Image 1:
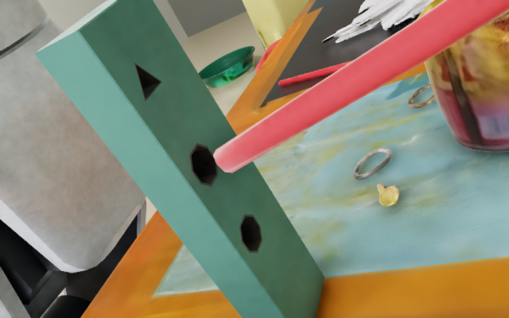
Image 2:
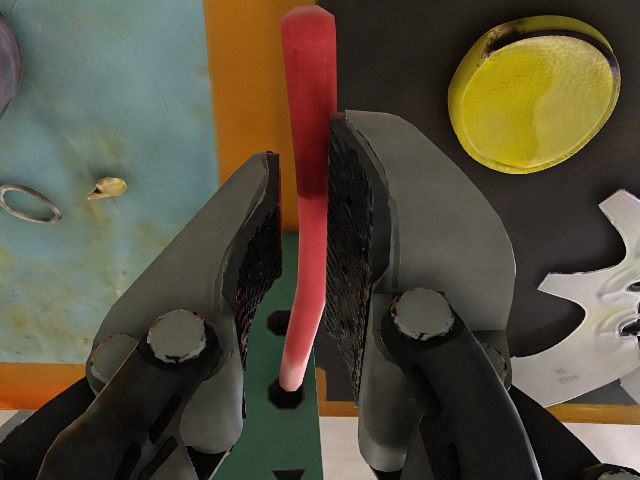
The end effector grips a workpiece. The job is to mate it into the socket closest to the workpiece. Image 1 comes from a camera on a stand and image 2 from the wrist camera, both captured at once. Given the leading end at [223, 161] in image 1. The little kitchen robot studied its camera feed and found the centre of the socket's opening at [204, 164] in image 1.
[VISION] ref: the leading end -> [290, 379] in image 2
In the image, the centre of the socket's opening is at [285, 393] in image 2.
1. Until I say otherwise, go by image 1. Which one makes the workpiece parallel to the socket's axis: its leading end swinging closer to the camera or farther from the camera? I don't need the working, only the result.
closer
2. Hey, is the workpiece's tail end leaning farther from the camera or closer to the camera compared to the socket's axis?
closer
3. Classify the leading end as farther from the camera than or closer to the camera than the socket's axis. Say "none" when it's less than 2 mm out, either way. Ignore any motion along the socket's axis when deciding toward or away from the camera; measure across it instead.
none
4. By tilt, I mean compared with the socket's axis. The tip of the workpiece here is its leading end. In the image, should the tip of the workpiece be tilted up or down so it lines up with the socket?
up
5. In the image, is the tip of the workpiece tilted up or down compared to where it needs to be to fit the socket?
down
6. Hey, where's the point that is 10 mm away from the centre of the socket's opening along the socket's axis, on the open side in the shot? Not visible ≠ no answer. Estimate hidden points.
[227, 158]
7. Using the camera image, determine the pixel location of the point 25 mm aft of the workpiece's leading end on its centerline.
[275, 127]
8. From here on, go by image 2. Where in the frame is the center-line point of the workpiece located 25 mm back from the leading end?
[291, 356]
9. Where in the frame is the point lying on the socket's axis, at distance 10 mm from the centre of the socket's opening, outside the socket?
[286, 378]
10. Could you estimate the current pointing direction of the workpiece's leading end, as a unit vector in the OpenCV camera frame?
[-0.05, 0.51, 0.86]
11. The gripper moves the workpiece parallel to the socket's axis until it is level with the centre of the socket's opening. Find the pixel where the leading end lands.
[289, 393]
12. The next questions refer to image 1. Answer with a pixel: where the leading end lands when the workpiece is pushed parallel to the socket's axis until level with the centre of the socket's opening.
[202, 167]
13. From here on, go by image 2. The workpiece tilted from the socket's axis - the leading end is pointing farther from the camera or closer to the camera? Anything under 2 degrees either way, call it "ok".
farther
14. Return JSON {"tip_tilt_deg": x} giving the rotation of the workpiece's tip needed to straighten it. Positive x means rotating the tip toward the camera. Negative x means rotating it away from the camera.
{"tip_tilt_deg": 16}
